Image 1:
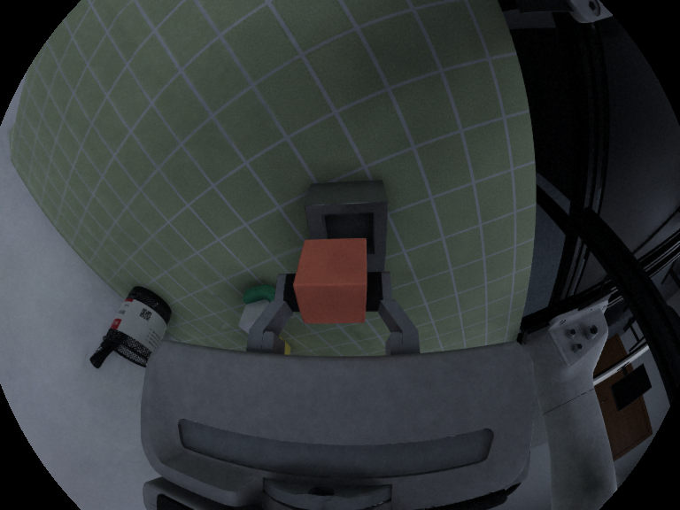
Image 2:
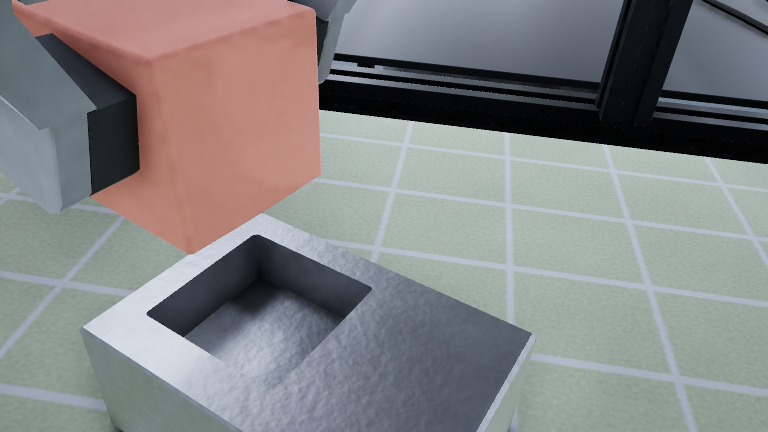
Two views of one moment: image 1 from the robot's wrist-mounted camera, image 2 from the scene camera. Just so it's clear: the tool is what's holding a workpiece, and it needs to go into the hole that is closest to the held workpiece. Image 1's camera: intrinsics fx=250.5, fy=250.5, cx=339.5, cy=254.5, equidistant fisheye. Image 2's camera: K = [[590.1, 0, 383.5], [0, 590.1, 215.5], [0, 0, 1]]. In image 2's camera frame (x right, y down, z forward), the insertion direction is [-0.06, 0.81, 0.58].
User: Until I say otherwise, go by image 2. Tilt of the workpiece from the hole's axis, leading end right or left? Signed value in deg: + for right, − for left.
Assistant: -0.4

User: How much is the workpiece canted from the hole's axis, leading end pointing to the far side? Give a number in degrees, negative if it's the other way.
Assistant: +1.3

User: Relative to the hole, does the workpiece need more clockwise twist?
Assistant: No.

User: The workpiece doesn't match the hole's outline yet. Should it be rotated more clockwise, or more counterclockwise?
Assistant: It should be rotated more counterclockwise.
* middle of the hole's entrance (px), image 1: (349,235)
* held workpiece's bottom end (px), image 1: (336,260)
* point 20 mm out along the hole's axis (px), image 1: (349,253)
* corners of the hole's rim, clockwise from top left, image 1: (320,214), (375,212), (374,253), (326,255)
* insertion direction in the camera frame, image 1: [0.03, -0.67, 0.74]
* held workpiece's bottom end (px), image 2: (197,178)
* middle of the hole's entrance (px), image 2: (263,300)
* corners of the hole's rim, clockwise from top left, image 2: (143,313), (255,232), (374,288), (273,392)
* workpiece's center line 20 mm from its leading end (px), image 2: (183,82)
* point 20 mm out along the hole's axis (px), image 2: (257,232)
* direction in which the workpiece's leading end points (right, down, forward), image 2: [-0.07, 0.80, 0.60]
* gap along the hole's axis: 34 mm
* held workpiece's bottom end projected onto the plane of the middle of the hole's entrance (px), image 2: (216,305)
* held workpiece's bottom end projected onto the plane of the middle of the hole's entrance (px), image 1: (338,227)

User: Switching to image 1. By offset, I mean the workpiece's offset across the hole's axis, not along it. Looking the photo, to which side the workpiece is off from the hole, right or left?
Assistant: Left

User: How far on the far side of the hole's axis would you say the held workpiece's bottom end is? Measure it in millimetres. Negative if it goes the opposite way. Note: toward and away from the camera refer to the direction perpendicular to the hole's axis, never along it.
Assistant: -7

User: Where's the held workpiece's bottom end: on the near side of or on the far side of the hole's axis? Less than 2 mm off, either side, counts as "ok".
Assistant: near side
